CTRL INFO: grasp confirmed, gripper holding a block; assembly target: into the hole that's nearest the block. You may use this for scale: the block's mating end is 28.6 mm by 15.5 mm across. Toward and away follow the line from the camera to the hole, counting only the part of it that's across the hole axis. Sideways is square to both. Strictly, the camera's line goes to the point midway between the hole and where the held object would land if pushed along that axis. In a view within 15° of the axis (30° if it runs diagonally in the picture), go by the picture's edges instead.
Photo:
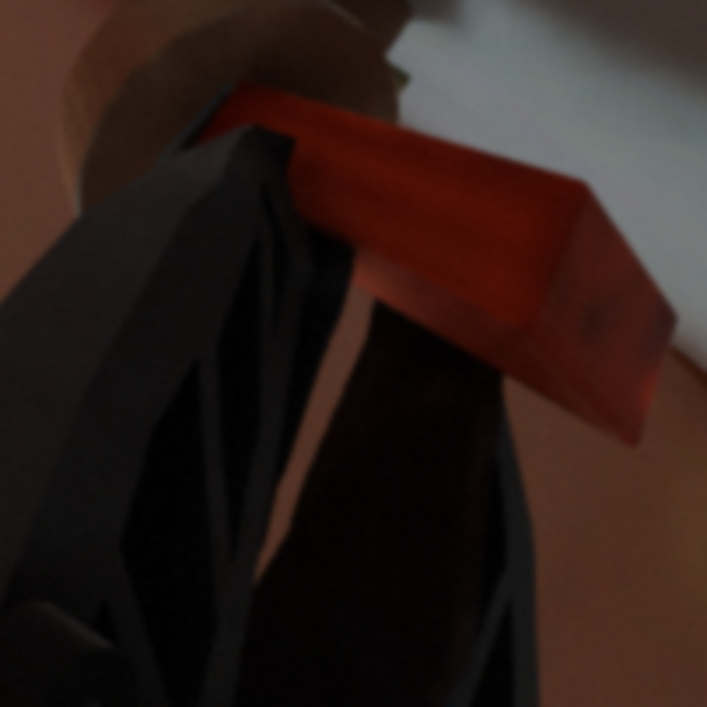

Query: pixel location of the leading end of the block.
(260, 163)
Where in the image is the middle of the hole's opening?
(252, 164)
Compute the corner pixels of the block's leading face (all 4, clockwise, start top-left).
(237, 76), (327, 172), (282, 246), (183, 152)
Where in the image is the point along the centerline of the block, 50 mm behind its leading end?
(533, 284)
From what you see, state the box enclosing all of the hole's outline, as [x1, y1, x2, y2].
[163, 88, 331, 232]
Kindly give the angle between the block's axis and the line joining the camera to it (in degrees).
40.7 deg
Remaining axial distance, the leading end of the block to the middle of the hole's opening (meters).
0.0036 m
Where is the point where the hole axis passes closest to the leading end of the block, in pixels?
(261, 177)
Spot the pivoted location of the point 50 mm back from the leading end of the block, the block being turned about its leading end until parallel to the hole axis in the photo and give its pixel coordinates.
(458, 448)
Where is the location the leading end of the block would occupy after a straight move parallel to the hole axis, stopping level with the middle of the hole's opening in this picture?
(251, 150)
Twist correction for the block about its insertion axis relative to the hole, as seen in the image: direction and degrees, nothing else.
counterclockwise 7.7°
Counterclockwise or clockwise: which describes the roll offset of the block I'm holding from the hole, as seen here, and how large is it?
Clockwise, 7.7°.
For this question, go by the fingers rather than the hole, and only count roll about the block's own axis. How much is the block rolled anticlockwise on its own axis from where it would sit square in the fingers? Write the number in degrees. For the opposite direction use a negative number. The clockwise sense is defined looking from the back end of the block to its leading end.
2.0
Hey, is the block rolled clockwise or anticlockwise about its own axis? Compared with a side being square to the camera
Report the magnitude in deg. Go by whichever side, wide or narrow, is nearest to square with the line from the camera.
clockwise, 16.5 deg
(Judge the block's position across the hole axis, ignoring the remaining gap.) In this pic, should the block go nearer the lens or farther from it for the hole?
Farther
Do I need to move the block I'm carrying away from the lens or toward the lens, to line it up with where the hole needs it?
I need to move it away from the lens.
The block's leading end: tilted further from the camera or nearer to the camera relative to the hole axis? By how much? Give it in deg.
further, 9.6 deg
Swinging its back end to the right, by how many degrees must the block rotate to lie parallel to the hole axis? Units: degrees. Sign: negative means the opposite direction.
-19.9
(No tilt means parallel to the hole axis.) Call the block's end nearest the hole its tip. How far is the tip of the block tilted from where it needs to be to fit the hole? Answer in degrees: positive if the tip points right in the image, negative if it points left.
-19.9°
